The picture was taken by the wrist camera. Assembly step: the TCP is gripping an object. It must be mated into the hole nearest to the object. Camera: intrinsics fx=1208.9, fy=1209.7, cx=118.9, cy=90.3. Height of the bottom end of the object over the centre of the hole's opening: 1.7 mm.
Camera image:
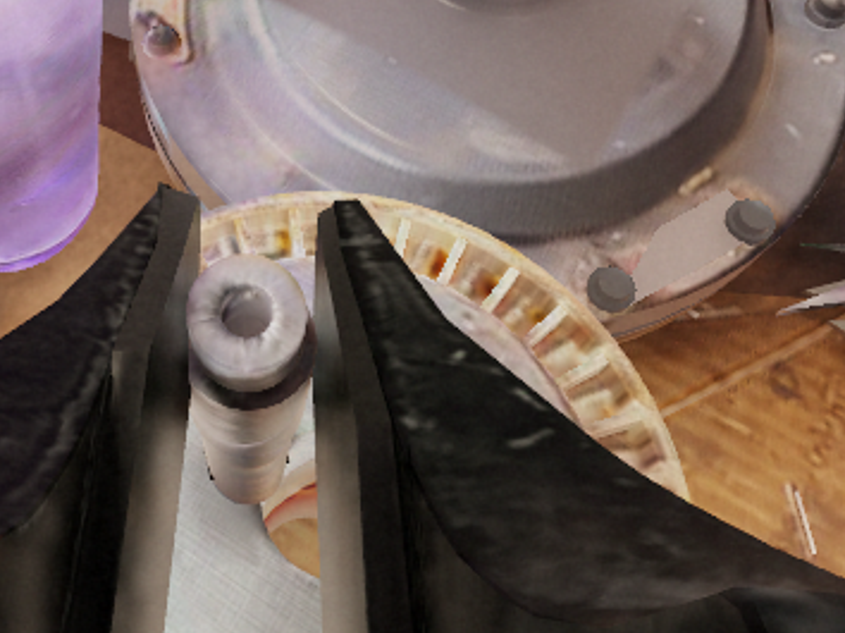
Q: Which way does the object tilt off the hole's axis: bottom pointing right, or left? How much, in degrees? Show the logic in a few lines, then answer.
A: Bottom at [246, 466]
50 mm back along its center line: [246, 421]
If it were straight, that would be at [248, 389]
The difference has a component of 3.9 px left
At about 6.7 px/mm, that's 3.9 / 6.7 = 0.6 mm
Its top leans asin(0.6 / 50) = 1° that way, so its bottom points right
Answer: right, 1 degree

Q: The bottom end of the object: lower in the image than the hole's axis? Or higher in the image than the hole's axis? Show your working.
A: Bottom at [246, 466], hole at [335, 502]
Gap along the axis ≈ 1.7 mm
Pushed straight in, it lands at [246, 468]
Its miss has a component of 36.1 px up in the image
Scale that way ≈ 5.55 px/mm
Offset = 36.1 / 5.55 = 6.5 mm
Answer: higher

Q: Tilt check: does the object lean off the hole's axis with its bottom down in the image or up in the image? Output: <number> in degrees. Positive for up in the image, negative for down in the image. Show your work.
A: Bottom at [246, 466]
50 mm back along its center line: [246, 421]
If it were straight, that would be at [248, 389]
The difference has a component of 32.4 px down in the image
At about 6.65 px/mm, that's 32.4 / 6.65 = 4.9 mm
Its top leans asin(4.9 / 50) = 6° that way, so its bottom points up in the image
Answer: 6

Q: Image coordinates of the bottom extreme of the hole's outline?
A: [342, 582]

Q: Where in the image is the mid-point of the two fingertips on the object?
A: [253, 186]

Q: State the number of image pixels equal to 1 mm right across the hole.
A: 5.5

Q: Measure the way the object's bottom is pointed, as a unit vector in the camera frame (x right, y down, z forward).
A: [0.10, 0.41, 0.91]

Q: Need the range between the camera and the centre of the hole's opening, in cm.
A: 23.9 cm
